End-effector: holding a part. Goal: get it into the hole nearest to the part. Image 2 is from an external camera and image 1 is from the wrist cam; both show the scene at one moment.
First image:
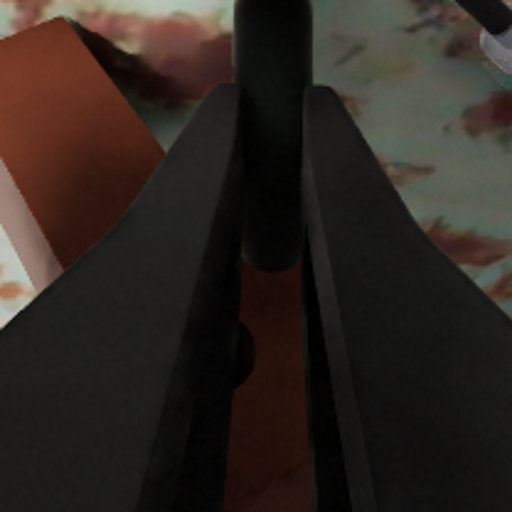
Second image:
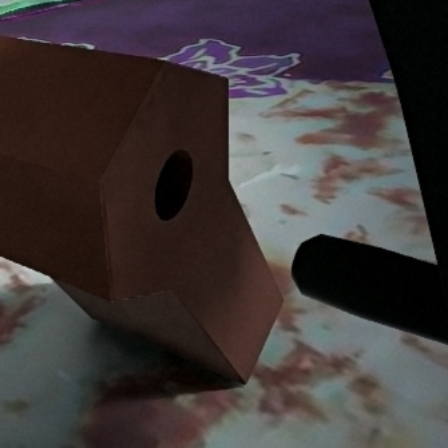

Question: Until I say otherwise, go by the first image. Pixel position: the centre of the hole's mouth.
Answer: [212, 353]
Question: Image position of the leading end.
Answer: [272, 250]
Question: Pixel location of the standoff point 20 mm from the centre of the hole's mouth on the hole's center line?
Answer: [209, 281]
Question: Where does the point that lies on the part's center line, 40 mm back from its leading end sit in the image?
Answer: [273, 34]
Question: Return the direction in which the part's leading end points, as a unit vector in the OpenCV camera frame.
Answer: [0.01, 0.73, 0.68]
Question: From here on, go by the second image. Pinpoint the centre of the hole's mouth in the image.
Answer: [174, 185]
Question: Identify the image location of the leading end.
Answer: [299, 260]
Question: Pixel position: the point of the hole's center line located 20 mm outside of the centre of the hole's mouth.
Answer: [288, 216]
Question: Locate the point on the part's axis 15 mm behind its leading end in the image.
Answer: [412, 295]
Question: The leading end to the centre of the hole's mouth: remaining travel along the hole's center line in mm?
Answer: 25.2 mm
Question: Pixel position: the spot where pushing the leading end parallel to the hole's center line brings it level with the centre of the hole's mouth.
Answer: [148, 214]
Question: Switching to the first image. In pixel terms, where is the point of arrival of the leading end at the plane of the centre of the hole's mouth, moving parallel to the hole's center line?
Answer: [269, 343]
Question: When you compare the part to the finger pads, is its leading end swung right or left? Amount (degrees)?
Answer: 0 degrees
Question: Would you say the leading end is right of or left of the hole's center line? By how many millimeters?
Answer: right, 8.5 mm
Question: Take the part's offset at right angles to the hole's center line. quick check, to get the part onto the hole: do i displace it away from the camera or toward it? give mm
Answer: toward the camera, 1.4 mm
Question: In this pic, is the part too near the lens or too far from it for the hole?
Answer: Too far
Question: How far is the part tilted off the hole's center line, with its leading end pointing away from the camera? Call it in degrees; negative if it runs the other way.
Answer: -1
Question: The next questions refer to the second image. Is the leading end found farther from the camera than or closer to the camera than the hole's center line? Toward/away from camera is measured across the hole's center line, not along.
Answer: closer
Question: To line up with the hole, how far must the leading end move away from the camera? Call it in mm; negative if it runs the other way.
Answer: 6.1
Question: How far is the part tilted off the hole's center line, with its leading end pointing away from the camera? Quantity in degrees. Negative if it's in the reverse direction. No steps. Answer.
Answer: -1
